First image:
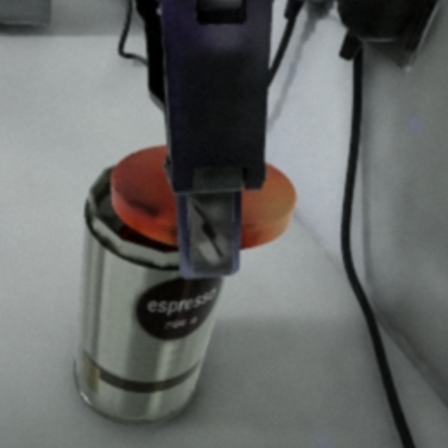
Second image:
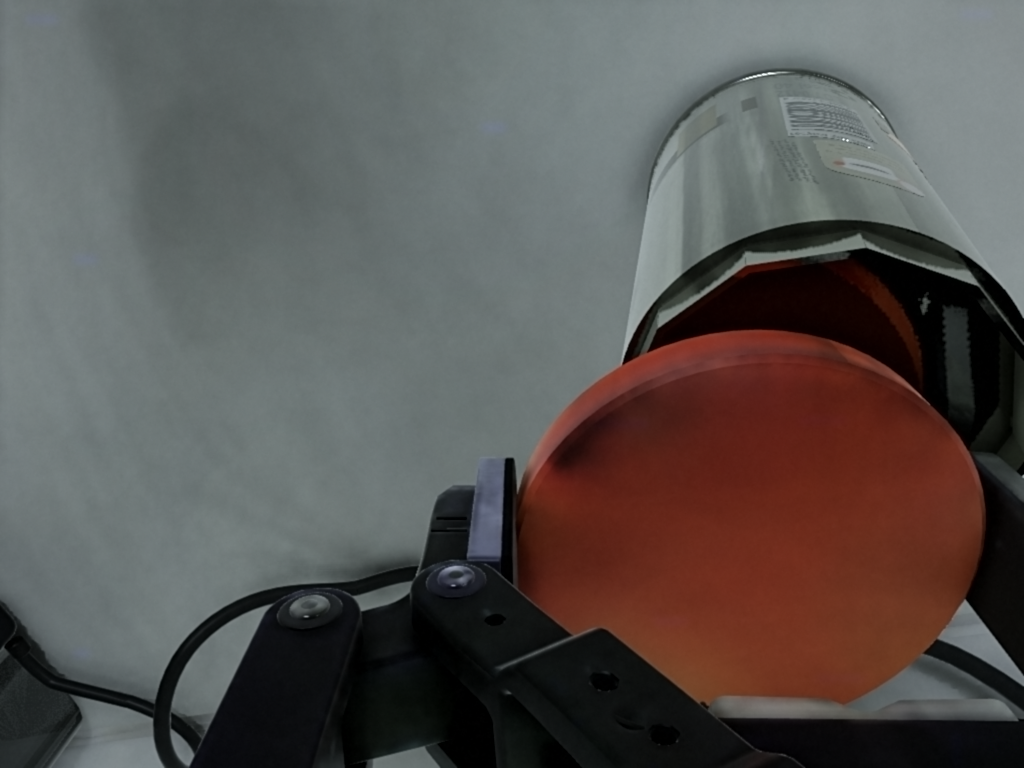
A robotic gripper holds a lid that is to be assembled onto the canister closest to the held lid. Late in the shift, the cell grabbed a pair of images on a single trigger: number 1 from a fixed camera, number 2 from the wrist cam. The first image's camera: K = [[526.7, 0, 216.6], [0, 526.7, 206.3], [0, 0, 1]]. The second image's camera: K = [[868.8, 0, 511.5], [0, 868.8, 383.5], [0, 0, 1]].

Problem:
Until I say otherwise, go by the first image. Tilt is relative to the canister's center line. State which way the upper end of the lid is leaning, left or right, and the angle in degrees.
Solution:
Left, 5 degrees
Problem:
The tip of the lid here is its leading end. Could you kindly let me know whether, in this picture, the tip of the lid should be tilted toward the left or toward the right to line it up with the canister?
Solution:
The tip should be tilted toward the left.
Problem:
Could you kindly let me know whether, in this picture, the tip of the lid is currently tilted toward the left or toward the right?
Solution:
The tip is tilted toward the right.
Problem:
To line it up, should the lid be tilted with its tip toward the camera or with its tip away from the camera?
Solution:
Tilt it 9° with its tip away from the camera.
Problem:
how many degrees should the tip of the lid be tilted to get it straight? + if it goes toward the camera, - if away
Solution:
-9°
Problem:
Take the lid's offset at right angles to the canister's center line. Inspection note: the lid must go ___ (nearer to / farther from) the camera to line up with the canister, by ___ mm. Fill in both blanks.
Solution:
Farther from, 12.1 mm
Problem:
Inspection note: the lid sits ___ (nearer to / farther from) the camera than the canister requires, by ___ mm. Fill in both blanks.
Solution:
Nearer to, 12.1 mm
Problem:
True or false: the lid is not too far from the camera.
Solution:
True
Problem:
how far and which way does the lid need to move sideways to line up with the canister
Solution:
15.1 mm left
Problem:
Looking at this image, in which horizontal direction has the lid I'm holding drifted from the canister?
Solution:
To the right.
